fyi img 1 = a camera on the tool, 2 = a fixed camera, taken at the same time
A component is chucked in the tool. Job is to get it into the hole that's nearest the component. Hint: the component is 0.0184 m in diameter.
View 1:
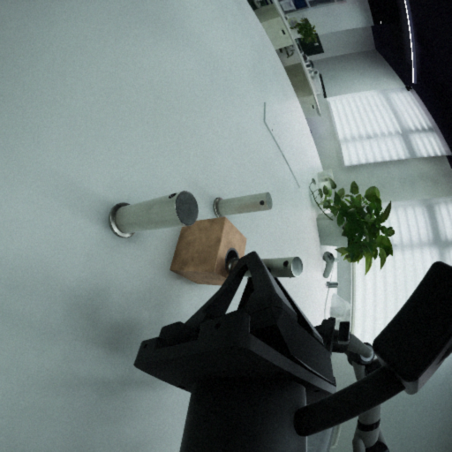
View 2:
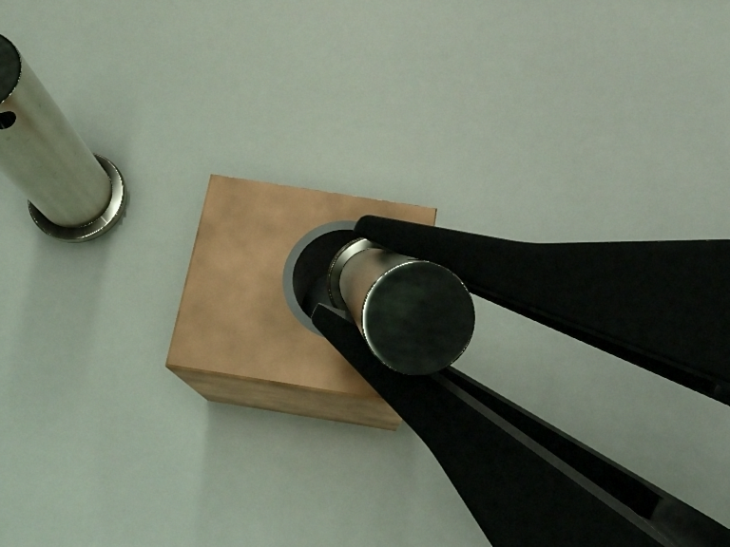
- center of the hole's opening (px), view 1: (232, 262)
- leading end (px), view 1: (234, 268)
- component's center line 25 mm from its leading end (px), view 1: (256, 268)
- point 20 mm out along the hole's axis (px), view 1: (253, 262)
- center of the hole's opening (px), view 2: (345, 279)
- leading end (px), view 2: (373, 282)
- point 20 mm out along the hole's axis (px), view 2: (345, 246)
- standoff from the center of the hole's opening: 3.5 mm
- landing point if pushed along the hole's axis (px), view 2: (372, 287)
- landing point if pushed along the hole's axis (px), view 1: (231, 268)
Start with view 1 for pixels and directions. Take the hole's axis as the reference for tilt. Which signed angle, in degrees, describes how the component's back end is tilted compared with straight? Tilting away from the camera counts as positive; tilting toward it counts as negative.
-21°
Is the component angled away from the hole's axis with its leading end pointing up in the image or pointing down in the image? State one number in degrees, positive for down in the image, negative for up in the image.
1
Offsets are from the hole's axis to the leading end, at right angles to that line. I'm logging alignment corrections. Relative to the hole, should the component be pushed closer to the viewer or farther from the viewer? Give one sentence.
It should be pushed farther from the viewer.
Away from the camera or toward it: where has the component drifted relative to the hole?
Toward it
